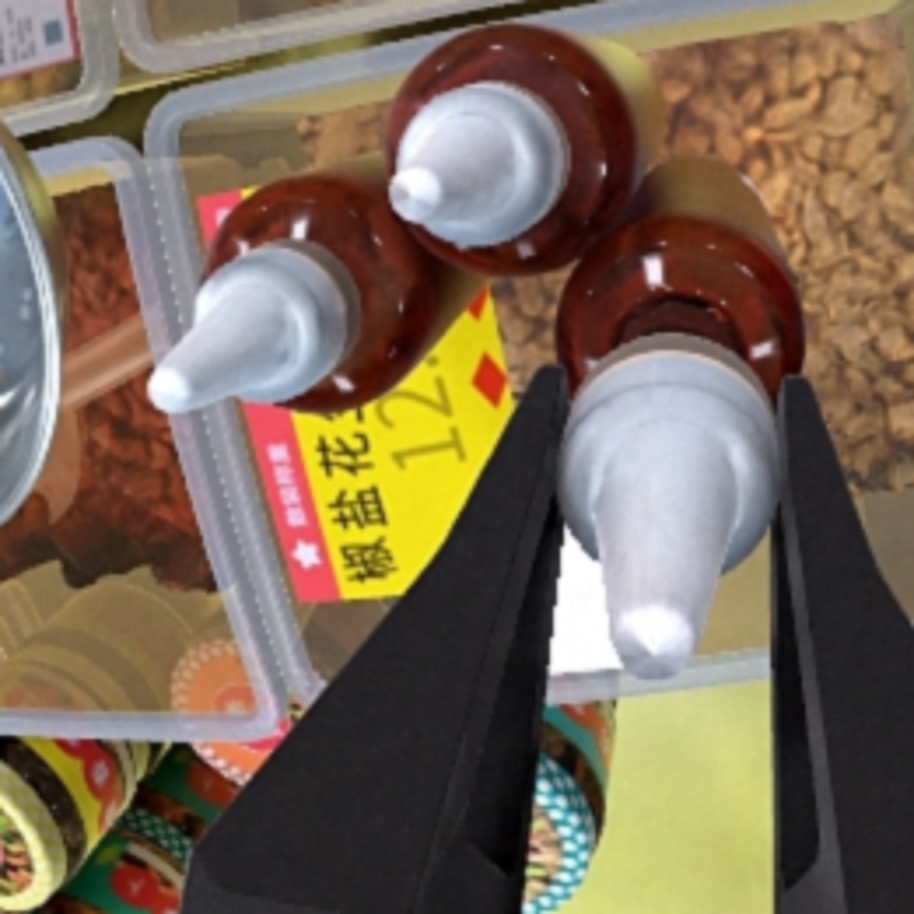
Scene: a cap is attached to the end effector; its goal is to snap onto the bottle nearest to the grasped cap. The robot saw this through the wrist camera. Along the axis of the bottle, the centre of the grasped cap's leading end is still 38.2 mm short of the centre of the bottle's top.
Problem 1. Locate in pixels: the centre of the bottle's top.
[673, 387]

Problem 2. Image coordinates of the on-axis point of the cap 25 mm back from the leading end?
[666, 504]

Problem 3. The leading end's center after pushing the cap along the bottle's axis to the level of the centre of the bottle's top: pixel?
[681, 358]

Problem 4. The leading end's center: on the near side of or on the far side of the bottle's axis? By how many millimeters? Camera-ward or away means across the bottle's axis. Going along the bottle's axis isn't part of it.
5.3 mm to the near side

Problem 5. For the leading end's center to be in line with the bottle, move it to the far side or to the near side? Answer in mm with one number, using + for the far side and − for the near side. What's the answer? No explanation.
5.3

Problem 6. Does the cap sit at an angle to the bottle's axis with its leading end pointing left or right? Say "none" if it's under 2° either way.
none

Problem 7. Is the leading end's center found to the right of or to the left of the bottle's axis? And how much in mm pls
0.7 mm right

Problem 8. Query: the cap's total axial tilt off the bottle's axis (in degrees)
1.3
